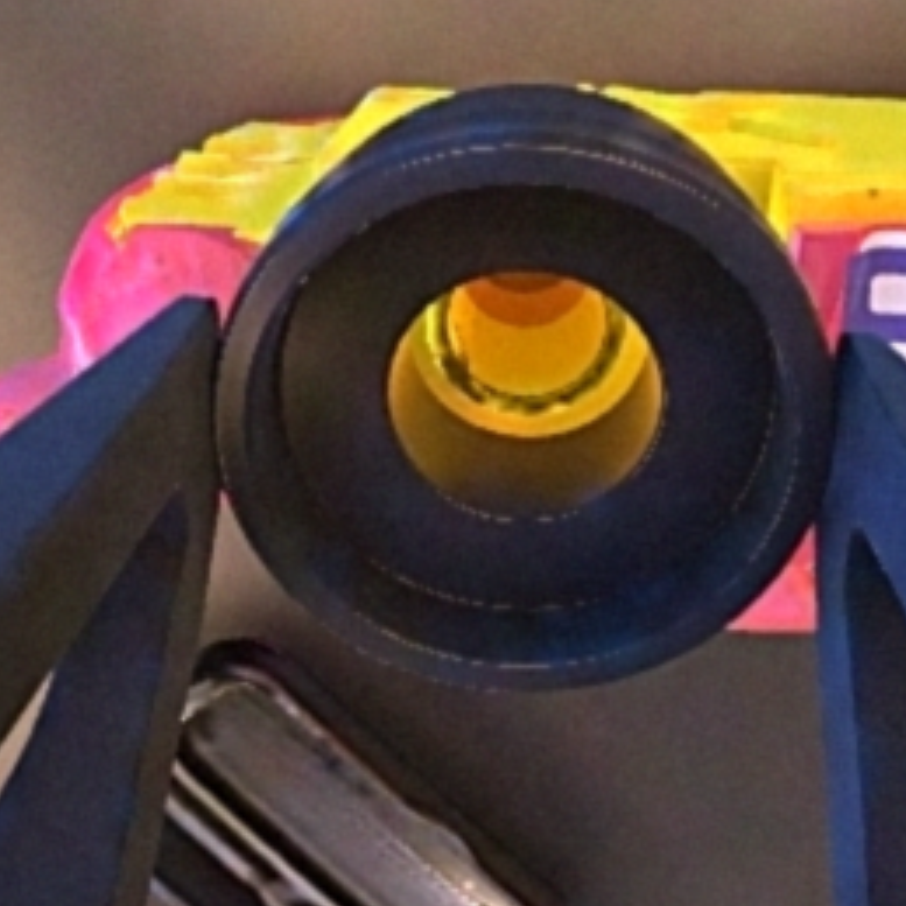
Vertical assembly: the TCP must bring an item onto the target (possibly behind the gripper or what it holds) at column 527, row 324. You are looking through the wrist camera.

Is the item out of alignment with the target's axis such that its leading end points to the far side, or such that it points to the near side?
Near side
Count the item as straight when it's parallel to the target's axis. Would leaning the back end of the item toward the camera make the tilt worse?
No
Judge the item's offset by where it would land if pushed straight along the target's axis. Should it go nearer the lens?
No
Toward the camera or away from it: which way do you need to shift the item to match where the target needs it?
Away
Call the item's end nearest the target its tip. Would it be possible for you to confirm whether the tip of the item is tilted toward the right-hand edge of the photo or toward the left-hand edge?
It is tilted toward the right-hand edge.
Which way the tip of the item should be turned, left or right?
It should be turned to the left.
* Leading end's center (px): [528, 326]
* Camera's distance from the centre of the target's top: 14.4 cm
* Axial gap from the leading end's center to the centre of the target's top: 16.7 mm
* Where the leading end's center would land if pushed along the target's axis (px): [527, 279]
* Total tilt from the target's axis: 6 deg
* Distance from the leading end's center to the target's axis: 4.7 mm
